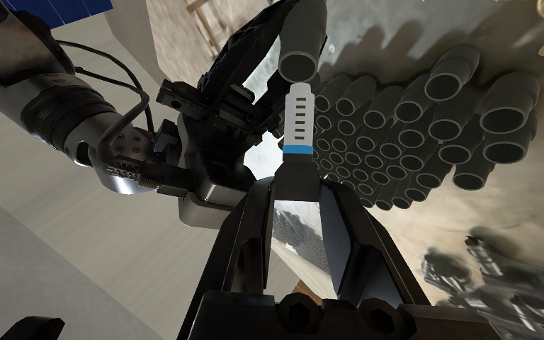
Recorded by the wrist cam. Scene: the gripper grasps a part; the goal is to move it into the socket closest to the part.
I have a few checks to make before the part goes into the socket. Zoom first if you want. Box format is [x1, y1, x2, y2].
[210, 30, 370, 190]
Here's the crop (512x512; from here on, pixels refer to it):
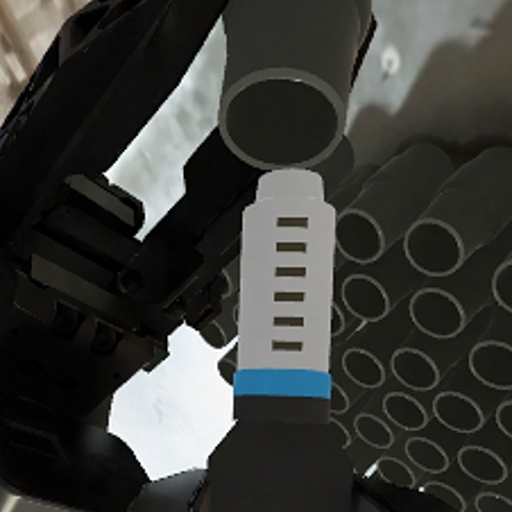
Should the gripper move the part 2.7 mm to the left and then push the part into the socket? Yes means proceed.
No. Tilt the part's tail end 5 degrees to the left and 20 degrees nearer to the camera, pivoting on its leading end. Then make that move, and guide it straight in.
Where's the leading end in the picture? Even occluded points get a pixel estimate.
(290, 181)
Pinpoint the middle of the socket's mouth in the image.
(280, 127)
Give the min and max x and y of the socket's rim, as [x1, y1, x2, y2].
[224, 79, 337, 168]
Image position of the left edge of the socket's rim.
(224, 122)
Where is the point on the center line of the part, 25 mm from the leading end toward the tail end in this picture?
(283, 340)
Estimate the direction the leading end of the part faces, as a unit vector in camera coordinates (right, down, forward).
[0.04, -1.00, -0.05]
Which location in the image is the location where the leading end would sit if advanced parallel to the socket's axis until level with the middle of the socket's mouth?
(297, 126)
